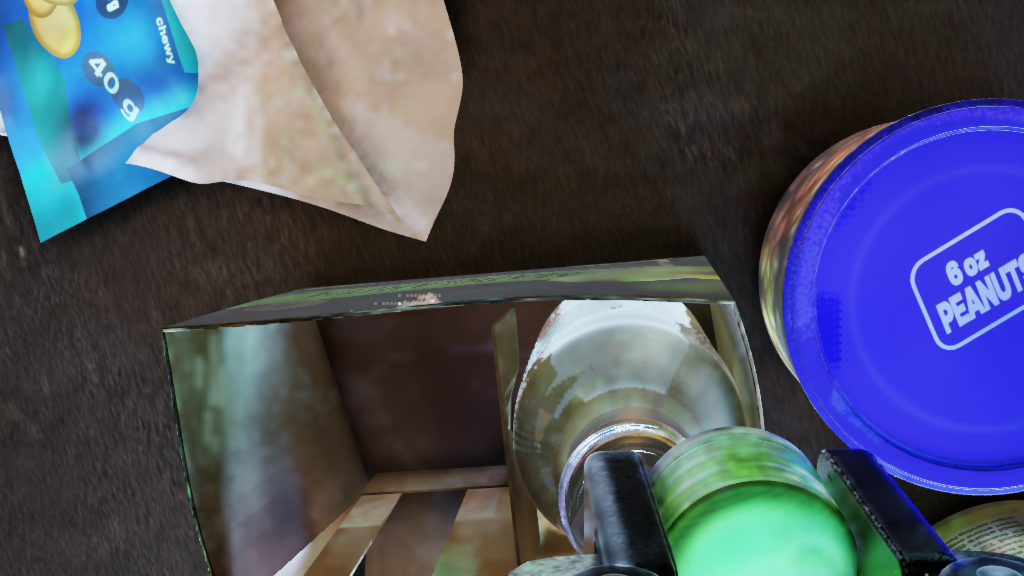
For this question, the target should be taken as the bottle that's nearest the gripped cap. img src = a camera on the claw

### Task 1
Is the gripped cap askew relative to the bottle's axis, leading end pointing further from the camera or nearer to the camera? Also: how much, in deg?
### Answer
Nearer, 10 degrees
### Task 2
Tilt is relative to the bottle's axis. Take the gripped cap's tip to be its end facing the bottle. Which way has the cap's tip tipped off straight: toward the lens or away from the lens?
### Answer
Toward the lens, by 10°.
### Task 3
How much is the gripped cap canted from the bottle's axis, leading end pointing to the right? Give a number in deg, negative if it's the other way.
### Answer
-2
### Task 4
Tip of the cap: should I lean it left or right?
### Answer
Right.
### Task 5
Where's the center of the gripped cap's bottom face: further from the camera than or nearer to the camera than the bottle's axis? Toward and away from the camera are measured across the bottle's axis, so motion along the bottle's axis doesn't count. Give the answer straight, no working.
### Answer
Nearer
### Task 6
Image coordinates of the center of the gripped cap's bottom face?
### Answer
[730, 514]
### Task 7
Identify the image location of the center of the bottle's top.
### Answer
[640, 533]
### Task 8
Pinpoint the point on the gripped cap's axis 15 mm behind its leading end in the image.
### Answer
[752, 567]
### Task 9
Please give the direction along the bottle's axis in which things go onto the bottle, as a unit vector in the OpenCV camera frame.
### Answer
[0.07, -0.10, 0.99]
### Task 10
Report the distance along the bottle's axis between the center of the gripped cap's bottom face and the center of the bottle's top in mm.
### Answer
14.1 mm
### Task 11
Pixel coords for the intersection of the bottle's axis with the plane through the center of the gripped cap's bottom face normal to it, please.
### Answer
[643, 564]
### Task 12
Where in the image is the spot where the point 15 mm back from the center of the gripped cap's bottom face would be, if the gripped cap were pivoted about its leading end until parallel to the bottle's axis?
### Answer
[743, 548]
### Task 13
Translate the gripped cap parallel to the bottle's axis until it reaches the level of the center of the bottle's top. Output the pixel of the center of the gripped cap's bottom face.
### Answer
[719, 487]
